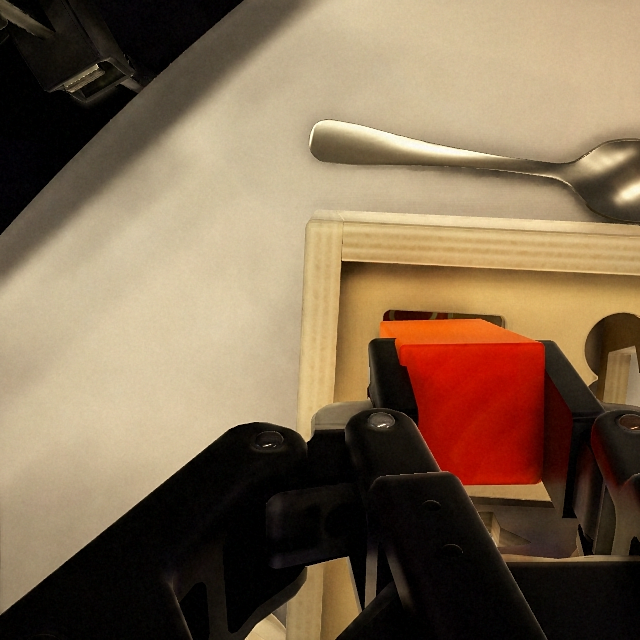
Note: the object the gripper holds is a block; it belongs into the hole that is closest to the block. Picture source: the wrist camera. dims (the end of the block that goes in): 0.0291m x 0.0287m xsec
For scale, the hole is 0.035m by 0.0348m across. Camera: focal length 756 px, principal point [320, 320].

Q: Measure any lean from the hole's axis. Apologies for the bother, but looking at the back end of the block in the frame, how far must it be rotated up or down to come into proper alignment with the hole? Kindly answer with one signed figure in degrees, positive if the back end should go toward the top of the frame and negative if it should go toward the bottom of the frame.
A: -5°

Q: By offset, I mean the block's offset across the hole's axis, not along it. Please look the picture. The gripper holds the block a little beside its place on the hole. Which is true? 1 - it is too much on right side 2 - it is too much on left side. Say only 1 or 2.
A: 2

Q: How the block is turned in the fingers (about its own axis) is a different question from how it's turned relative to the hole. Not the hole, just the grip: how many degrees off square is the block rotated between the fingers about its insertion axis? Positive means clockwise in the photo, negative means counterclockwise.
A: -2°

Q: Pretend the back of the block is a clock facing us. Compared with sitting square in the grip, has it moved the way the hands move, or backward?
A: It has moved backward, 2°.

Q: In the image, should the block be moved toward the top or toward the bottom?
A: Bottom

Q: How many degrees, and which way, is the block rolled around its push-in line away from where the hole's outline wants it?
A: 5° counterclockwise.

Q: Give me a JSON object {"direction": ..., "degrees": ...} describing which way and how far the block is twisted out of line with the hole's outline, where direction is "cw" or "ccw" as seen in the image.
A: {"direction": "ccw", "degrees": 5}

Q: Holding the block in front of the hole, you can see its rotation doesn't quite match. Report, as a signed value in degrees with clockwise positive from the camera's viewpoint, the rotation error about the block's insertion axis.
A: -5 degrees
